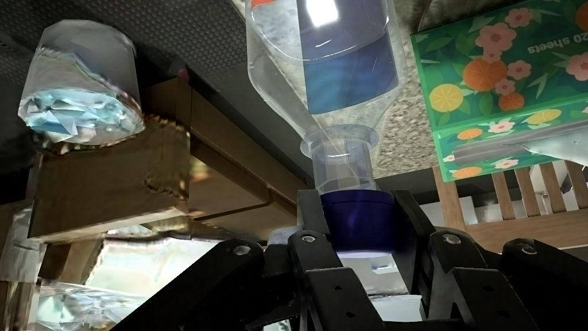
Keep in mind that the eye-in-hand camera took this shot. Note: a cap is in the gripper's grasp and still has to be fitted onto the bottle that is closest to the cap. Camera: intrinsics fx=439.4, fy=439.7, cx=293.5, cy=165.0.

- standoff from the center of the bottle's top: 7.9 mm
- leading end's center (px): [354, 199]
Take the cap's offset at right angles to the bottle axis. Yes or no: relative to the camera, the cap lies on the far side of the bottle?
No
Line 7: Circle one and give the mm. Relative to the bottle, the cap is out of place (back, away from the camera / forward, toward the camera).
Forward, toward the camera, 7.3 mm
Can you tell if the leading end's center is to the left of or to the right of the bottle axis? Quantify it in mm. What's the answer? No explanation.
2.8 mm right
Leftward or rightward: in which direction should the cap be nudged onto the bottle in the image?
Leftward
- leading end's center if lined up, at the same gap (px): [347, 205]
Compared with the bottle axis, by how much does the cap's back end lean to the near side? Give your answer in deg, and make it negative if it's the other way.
-5
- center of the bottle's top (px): [345, 186]
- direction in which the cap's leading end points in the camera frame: [0.00, -0.95, 0.31]
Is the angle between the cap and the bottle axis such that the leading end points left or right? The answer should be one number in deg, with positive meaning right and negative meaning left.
+5
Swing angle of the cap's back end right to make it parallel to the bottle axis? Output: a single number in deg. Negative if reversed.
+5
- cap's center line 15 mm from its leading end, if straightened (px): [359, 238]
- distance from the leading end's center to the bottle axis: 7.8 mm
